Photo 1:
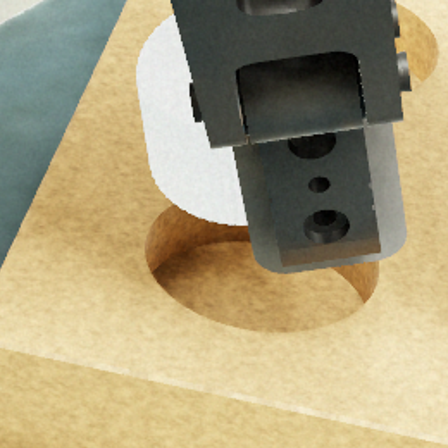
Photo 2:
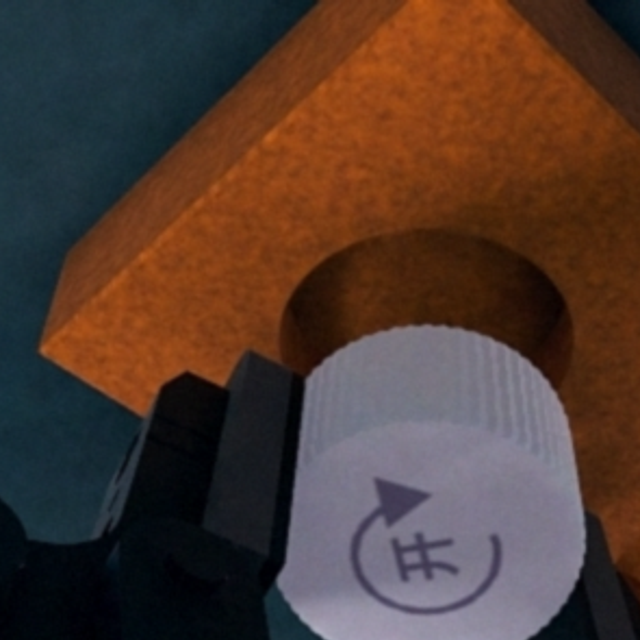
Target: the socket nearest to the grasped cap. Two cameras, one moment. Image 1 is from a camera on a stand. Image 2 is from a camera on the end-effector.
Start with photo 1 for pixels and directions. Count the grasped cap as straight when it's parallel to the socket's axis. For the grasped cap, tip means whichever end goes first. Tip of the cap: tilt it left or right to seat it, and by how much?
Left by 11°
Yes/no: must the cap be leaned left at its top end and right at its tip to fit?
no
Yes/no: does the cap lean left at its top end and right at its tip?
yes
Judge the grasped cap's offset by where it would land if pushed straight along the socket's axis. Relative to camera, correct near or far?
Far
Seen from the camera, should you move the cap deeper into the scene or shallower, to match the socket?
Deeper
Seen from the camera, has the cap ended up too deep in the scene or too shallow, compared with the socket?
Too shallow
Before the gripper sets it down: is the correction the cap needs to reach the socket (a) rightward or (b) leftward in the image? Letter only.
a
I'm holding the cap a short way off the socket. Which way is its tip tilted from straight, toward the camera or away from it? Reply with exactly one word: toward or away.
away
